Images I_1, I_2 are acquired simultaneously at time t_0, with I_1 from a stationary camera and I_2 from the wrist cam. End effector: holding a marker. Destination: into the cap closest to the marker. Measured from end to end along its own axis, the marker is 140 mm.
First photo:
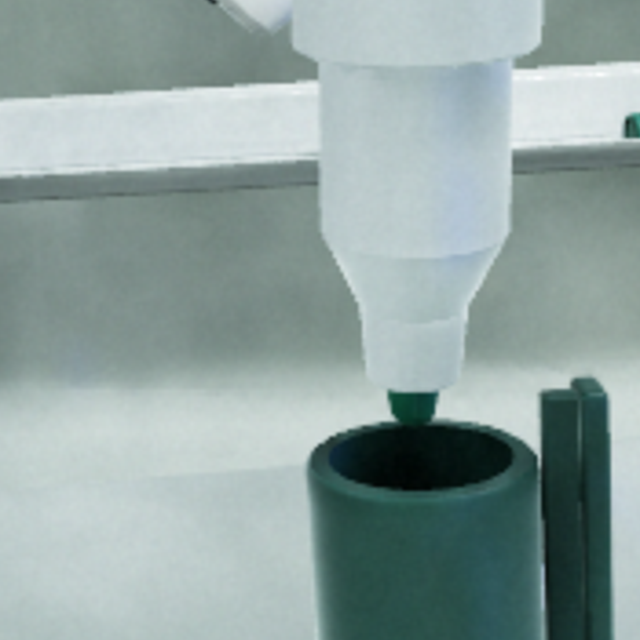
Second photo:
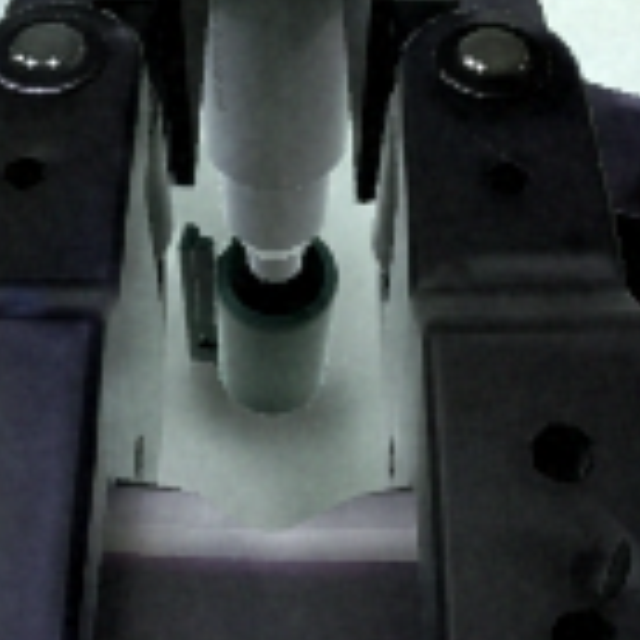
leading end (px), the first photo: (413, 423)
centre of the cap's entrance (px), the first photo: (420, 457)
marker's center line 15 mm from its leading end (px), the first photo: (413, 239)
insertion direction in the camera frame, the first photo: [0.07, 0.97, 0.22]
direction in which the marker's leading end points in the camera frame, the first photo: [0.05, 0.95, 0.30]
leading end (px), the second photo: (275, 278)
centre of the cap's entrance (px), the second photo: (276, 273)
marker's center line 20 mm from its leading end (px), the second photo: (275, 187)
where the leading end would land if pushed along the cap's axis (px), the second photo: (275, 285)
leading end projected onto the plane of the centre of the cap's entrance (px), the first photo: (413, 448)
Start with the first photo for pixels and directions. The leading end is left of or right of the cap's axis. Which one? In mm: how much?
0 mm
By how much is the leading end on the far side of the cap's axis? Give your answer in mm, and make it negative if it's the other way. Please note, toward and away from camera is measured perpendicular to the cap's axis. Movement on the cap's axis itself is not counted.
+2
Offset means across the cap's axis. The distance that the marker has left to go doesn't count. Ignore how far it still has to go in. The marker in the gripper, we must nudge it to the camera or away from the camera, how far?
To the camera, 2 mm.
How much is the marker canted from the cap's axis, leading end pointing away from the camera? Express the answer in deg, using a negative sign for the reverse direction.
+5.1
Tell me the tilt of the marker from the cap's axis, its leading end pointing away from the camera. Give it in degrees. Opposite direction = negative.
+5.1
